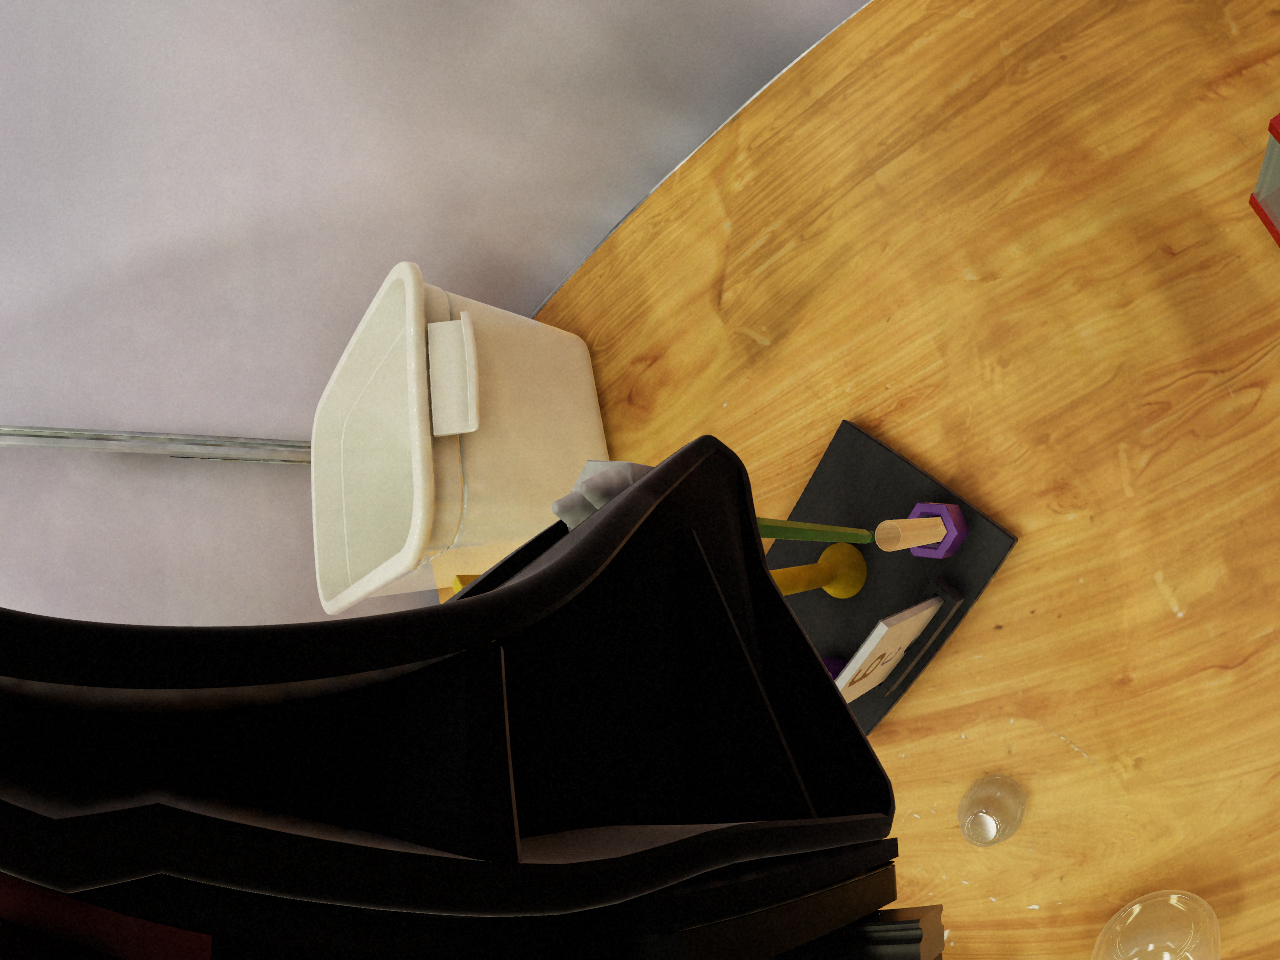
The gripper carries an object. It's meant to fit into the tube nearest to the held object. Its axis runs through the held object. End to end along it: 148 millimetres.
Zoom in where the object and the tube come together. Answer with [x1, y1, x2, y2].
[820, 490, 920, 590]
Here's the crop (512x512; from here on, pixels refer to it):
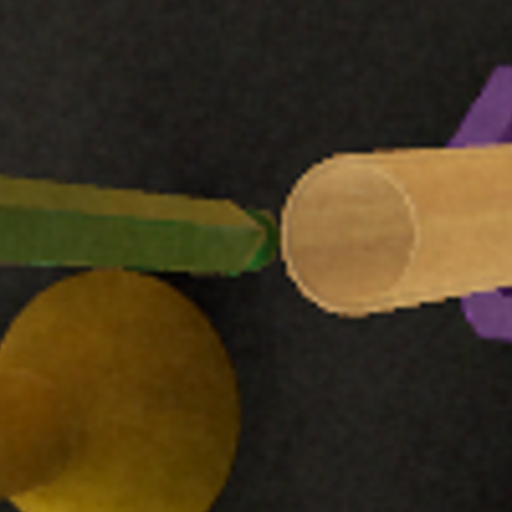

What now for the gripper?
Tilt the object's back end 4° toward the bottom of the picture and 5° away from the viewer, pivoting on its leading end. Then guide it straight in.

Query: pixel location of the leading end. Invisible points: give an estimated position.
[259, 240]

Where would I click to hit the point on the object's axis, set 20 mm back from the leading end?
[164, 232]

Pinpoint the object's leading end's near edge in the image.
[286, 237]

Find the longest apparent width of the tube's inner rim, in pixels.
135

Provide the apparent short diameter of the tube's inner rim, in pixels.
121

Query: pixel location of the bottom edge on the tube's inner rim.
[357, 302]

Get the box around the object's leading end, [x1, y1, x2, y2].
[233, 211, 286, 269]

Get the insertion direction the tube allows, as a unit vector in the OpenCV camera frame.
[0.73, 0.04, 0.69]

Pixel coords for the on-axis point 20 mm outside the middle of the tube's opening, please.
[250, 246]

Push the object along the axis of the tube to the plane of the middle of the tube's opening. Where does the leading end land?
[332, 231]
